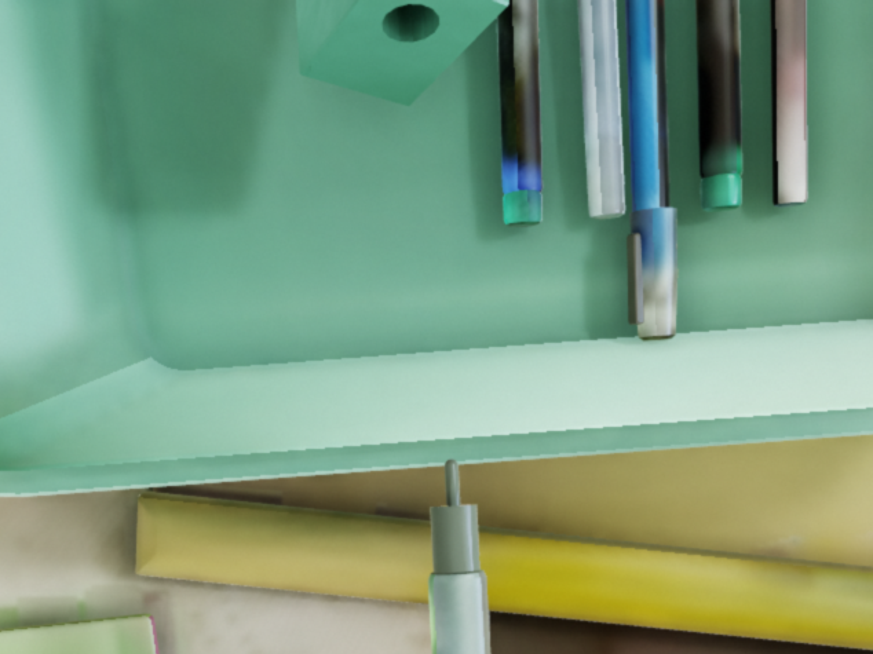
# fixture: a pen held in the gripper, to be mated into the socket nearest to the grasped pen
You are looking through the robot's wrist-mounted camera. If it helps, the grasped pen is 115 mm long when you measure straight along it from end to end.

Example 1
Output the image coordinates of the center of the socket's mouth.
(410, 23)

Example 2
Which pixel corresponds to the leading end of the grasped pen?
(451, 458)

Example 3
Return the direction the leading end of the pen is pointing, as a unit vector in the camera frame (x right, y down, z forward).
[-0.05, -1.00, -0.04]

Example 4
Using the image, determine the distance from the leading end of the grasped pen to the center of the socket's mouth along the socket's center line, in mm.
79 mm

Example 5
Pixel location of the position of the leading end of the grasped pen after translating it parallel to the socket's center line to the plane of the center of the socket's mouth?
(419, 6)

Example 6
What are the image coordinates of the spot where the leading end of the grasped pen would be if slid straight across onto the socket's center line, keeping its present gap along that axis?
(440, 465)

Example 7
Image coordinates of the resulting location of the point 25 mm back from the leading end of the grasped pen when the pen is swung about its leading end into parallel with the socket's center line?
(461, 614)

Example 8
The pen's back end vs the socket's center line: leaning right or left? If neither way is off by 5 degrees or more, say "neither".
neither

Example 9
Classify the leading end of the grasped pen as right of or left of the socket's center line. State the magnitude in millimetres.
Right, 2 mm

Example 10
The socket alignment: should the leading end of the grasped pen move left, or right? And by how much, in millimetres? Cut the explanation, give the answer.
Left, 2 mm

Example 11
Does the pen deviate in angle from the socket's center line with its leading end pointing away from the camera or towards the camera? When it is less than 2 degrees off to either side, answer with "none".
Towards

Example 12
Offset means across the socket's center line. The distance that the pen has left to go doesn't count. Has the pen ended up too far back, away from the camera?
No

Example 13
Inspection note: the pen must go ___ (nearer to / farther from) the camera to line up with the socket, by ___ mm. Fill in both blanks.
Farther from, 4 mm
